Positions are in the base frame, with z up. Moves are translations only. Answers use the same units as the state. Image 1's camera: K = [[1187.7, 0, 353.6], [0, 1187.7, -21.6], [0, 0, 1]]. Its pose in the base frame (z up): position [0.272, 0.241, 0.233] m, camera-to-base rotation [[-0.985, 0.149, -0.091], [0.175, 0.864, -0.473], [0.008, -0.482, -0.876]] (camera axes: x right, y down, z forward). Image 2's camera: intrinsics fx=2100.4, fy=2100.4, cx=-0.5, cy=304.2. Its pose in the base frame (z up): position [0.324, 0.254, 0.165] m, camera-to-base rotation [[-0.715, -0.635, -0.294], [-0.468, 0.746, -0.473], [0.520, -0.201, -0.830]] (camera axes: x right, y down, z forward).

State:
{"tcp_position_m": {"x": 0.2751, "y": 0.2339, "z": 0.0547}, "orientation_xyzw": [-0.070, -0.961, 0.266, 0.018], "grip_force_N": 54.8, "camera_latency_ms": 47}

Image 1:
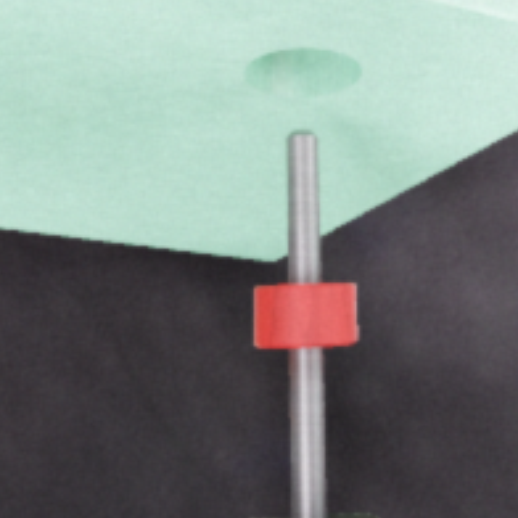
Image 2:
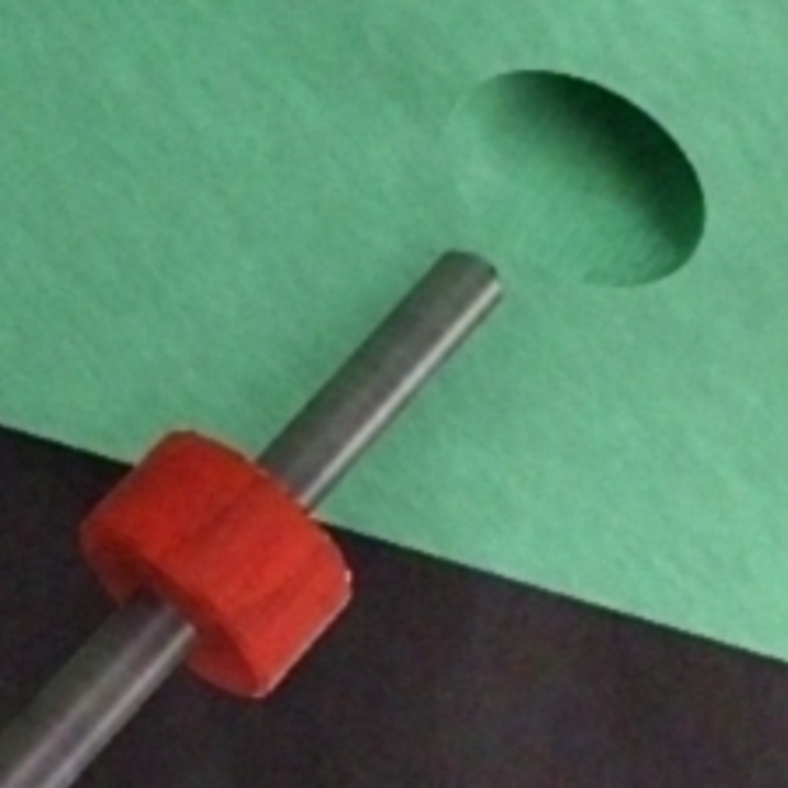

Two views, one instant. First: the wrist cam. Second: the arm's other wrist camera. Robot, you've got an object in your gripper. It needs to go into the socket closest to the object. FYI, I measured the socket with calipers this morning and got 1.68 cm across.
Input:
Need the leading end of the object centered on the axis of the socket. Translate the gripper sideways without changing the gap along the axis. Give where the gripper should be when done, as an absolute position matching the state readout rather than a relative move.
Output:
{"x": 0.2748, "y": 0.2339, "z": 0.0574}
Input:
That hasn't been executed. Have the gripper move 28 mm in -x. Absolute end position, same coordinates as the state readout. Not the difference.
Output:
{"x": 0.2471, "y": 0.2339, "z": 0.0547}
